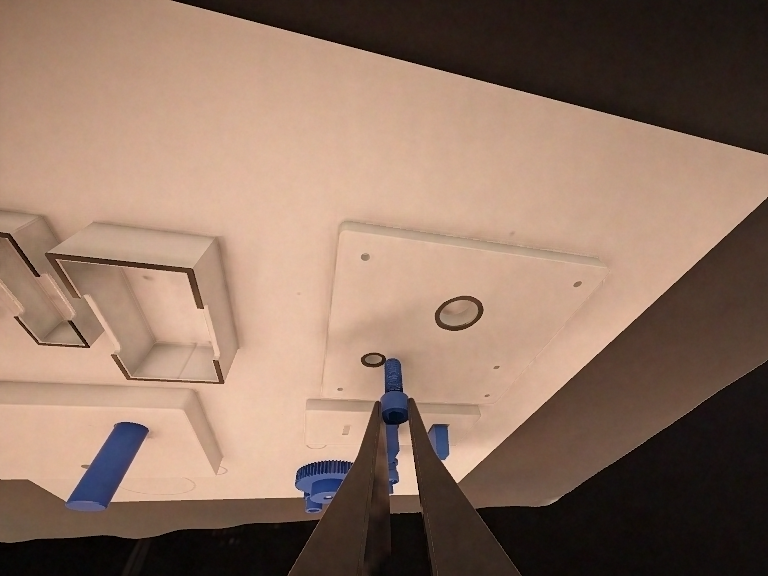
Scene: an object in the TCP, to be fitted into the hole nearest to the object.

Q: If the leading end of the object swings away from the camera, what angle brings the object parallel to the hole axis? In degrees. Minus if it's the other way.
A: -6
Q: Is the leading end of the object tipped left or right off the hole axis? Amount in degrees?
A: right, 2 degrees
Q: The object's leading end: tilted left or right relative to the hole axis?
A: right
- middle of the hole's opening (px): (373, 360)
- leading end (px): (392, 363)
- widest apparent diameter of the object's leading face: 17 px
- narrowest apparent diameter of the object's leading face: 11 px
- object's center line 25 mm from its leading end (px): (395, 409)
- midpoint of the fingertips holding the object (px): (397, 410)
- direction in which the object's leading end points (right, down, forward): [-0.02, -0.56, 0.83]
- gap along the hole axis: 3.0 mm
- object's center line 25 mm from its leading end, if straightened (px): (397, 412)
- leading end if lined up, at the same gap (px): (373, 365)
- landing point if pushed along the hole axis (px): (392, 358)
